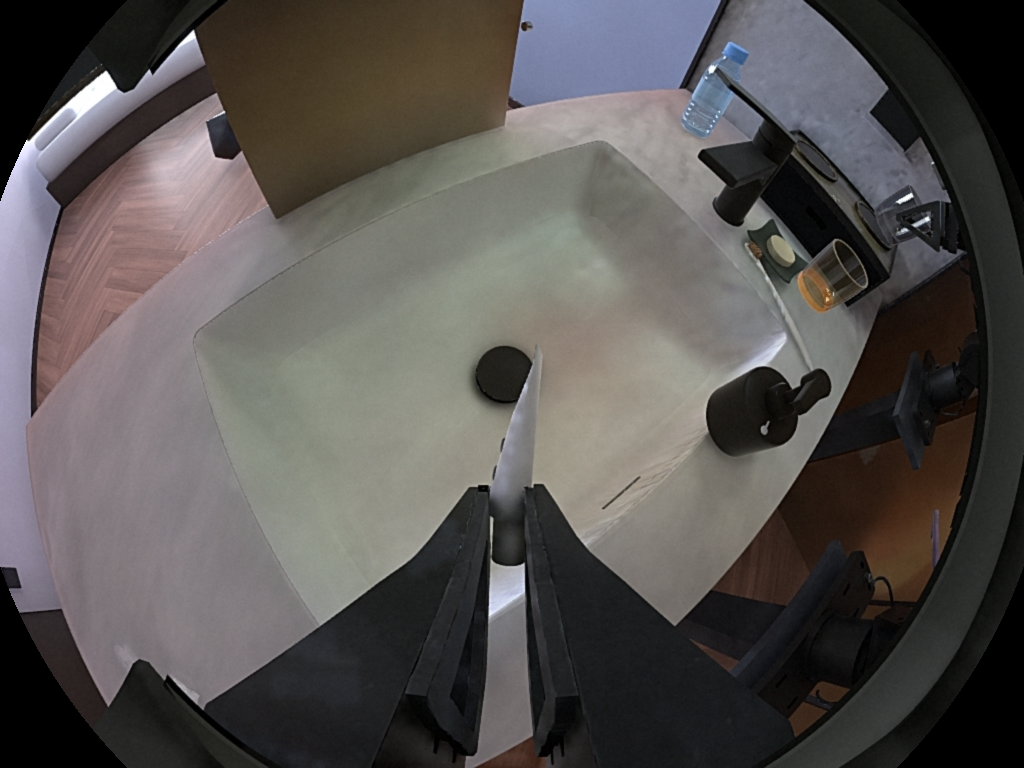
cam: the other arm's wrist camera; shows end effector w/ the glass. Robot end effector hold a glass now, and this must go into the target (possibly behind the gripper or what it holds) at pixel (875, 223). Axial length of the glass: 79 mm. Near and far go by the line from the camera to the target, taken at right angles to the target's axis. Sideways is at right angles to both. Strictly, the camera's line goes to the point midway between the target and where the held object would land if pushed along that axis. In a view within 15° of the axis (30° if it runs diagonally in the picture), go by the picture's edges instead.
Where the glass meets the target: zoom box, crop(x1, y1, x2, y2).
crop(820, 190, 920, 290)
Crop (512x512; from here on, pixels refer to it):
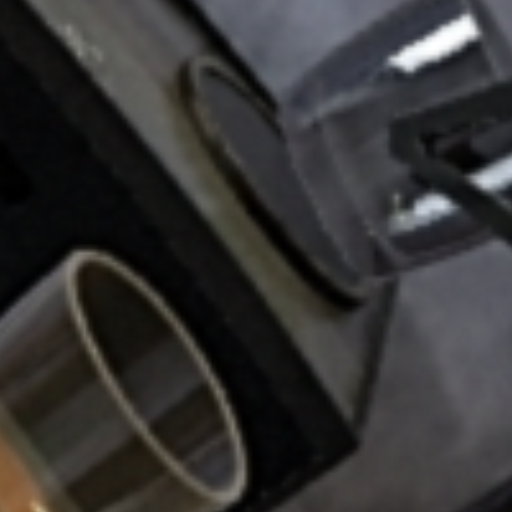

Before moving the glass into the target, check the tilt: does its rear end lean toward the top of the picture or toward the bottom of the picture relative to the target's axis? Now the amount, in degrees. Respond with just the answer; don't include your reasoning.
10 degrees down

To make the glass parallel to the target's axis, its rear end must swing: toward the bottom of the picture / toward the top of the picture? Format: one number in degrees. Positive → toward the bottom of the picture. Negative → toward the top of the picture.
-10
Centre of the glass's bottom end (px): [328, 188]
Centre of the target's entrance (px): [284, 173]
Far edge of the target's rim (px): [305, 156]
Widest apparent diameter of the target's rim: 271 px
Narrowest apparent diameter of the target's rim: 56 px
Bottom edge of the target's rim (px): [362, 286]
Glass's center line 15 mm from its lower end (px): [364, 169]
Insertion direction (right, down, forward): [-0.12, 0.32, 0.94]
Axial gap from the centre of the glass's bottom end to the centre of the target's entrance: 15 mm
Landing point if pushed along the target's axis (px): [298, 214]
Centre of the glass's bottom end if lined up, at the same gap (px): [313, 147]
